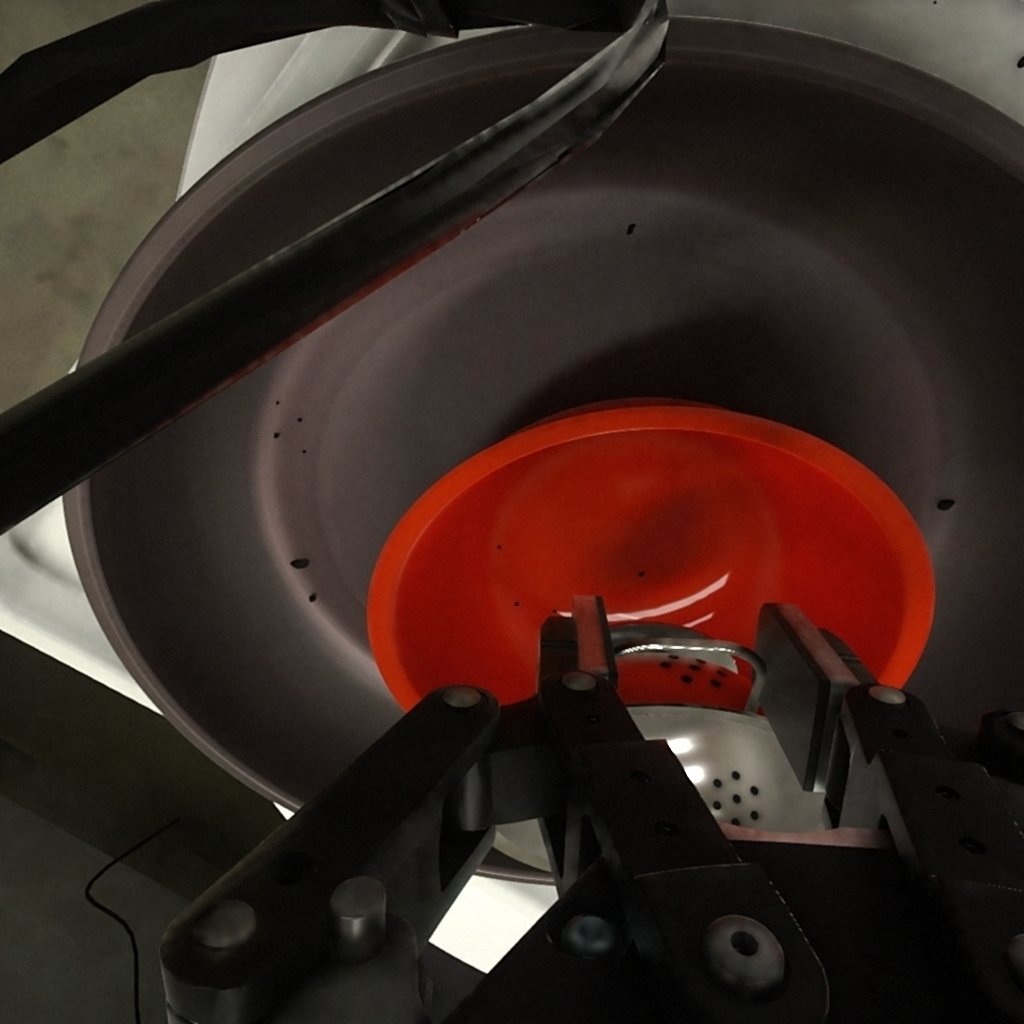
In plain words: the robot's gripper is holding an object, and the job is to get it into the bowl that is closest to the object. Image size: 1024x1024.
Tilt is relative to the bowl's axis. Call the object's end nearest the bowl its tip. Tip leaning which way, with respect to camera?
Toward the camera.
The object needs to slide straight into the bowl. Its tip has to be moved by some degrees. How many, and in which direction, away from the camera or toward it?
6 degrees, away from the camera.
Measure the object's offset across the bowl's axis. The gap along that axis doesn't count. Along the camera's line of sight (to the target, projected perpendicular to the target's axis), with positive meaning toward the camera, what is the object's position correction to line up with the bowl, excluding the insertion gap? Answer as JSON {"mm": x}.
{"mm": 9.9}
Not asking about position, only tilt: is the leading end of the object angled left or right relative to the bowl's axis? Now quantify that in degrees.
1 deg right
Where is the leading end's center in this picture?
[640, 679]
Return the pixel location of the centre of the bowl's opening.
[640, 648]
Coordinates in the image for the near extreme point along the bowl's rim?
[617, 426]
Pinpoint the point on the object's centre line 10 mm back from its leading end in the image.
[642, 709]
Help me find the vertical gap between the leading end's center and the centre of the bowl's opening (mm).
3.4
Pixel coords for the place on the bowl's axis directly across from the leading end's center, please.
[641, 657]
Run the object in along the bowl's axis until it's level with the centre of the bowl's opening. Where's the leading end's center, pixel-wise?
[639, 671]
